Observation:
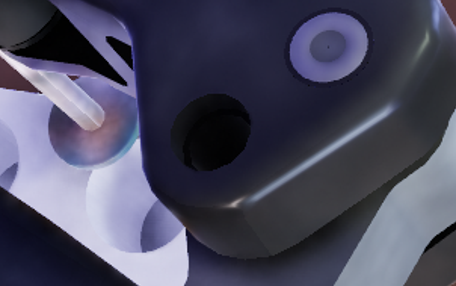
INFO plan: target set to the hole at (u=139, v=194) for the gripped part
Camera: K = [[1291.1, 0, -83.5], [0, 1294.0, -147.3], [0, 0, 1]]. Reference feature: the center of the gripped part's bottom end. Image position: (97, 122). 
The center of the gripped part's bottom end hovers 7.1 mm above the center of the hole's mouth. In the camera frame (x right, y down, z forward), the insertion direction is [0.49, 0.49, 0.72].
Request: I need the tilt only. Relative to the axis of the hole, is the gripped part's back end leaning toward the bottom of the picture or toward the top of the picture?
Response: up

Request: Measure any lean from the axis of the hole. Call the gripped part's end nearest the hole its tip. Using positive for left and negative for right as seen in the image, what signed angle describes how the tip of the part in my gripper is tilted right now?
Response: -3.3°

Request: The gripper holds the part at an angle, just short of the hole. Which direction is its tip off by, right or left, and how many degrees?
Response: Right, 3.3 degrees

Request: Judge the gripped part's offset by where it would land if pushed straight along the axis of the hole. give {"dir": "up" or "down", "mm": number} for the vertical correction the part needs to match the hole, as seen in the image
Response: {"dir": "down", "mm": 12.4}

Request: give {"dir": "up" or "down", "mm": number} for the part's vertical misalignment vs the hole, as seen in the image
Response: {"dir": "up", "mm": 12.4}

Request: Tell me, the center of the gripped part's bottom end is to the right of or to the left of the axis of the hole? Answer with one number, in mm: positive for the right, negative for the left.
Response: -4.3

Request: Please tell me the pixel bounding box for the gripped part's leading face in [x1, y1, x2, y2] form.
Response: [51, 75, 143, 171]

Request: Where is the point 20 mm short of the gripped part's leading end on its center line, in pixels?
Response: (46, 77)

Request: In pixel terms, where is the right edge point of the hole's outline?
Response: (194, 184)

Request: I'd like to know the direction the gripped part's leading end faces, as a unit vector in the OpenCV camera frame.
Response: [0.54, 0.53, 0.66]

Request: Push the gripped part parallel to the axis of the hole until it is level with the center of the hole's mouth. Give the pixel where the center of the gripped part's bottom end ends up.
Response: (111, 135)

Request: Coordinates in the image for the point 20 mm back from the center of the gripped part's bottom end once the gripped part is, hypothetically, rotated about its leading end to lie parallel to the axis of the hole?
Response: (52, 83)
